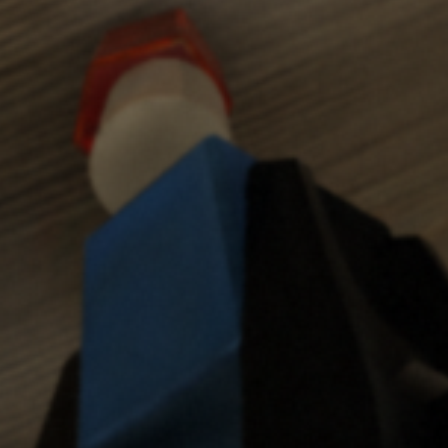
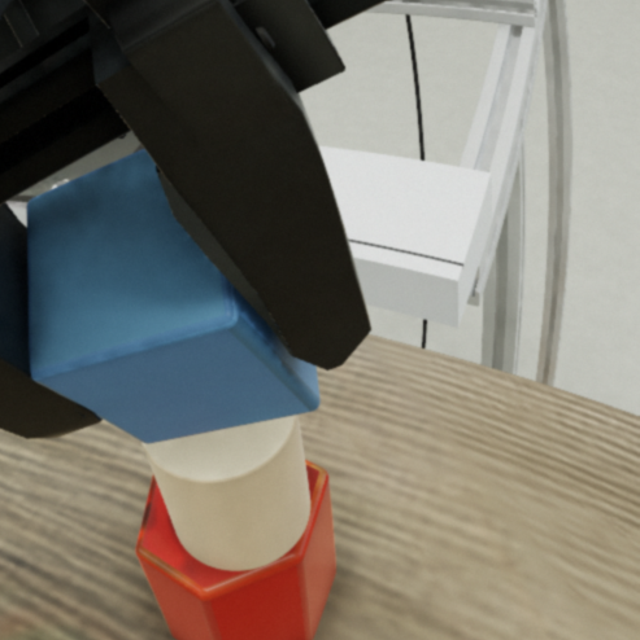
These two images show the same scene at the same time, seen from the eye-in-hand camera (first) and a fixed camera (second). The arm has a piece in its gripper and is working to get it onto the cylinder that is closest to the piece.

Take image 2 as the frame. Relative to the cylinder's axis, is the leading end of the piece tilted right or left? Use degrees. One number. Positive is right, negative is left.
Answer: 19
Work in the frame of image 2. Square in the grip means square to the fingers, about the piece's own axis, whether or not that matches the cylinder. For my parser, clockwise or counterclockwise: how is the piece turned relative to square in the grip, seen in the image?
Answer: clockwise
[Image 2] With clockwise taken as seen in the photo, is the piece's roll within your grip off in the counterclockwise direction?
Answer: No
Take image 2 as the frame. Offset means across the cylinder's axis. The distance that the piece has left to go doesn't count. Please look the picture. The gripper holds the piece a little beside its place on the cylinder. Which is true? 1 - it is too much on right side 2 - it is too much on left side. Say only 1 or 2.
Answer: 1
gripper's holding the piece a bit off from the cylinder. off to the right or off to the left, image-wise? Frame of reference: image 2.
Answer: to the right
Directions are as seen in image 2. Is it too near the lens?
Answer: Yes
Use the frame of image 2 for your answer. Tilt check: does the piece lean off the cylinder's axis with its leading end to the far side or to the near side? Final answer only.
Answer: far side
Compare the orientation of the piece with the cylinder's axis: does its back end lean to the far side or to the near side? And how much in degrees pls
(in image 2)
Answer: 16° to the near side
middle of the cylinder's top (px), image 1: (164,166)
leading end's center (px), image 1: (211,218)
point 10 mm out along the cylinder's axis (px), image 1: (163,190)
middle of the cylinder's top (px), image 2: (215,412)
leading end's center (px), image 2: (222,340)
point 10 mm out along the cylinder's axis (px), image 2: (204,373)
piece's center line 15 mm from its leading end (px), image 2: (174,298)
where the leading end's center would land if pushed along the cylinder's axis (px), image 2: (246,434)
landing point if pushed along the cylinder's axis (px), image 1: (203,161)
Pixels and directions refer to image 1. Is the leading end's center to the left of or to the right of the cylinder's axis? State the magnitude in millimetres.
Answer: 7.7 mm right
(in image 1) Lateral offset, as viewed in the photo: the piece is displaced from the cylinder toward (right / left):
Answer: Right
